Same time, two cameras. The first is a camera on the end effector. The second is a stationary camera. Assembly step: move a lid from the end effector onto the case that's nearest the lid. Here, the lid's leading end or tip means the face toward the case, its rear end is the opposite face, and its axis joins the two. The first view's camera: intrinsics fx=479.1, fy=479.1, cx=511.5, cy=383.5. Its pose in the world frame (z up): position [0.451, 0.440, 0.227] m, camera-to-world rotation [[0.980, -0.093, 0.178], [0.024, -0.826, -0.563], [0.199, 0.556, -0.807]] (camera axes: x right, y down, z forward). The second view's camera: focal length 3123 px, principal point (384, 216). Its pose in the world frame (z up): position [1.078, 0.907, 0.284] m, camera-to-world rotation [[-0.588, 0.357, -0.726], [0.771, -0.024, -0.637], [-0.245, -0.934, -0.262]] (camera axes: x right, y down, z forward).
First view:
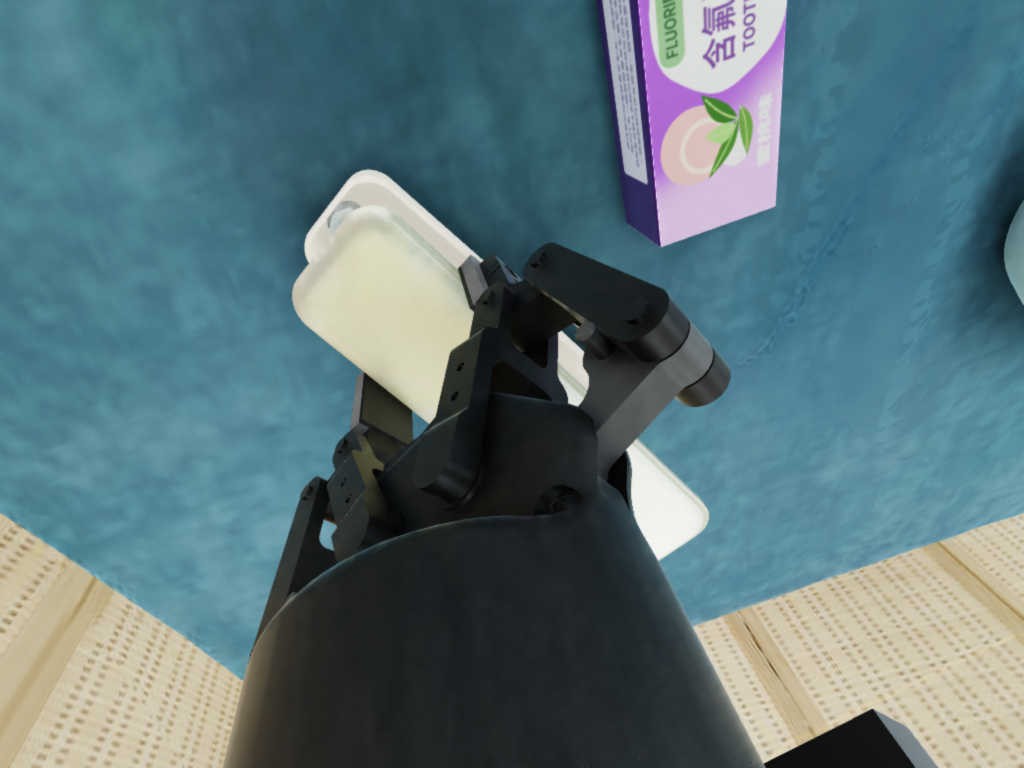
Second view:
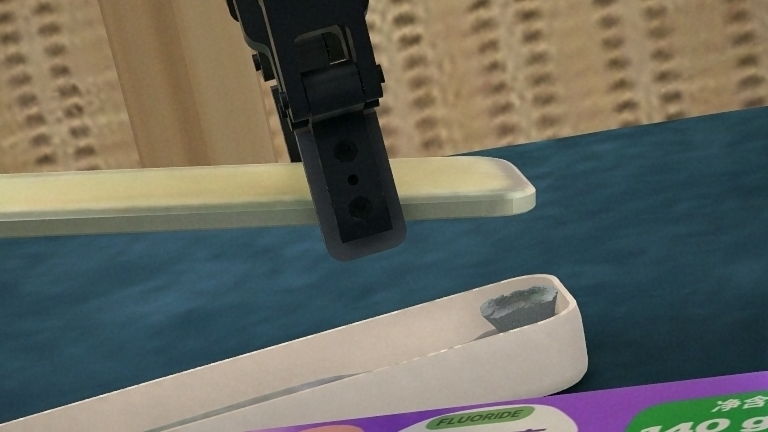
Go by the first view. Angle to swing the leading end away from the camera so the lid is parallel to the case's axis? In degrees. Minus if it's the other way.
-12.0
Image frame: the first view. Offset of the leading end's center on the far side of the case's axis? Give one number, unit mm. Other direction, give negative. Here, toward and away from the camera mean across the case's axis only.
4
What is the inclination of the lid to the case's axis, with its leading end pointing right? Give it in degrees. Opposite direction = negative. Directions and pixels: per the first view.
6.7
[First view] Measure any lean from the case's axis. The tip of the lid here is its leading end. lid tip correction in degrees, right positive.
-6.7
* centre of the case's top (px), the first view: (499, 346)
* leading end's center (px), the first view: (524, 418)
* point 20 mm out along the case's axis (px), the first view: (507, 367)
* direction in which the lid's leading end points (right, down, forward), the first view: [-0.03, -0.42, 0.91]
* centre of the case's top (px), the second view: (232, 384)
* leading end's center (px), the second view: (169, 208)
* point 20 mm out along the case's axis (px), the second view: (214, 317)
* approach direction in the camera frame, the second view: [0.24, 0.93, 0.26]
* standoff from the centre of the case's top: 53 mm
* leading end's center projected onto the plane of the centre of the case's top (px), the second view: (218, 385)
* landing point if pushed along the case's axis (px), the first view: (501, 353)
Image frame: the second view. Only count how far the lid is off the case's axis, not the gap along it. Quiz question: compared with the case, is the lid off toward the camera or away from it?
Away from it
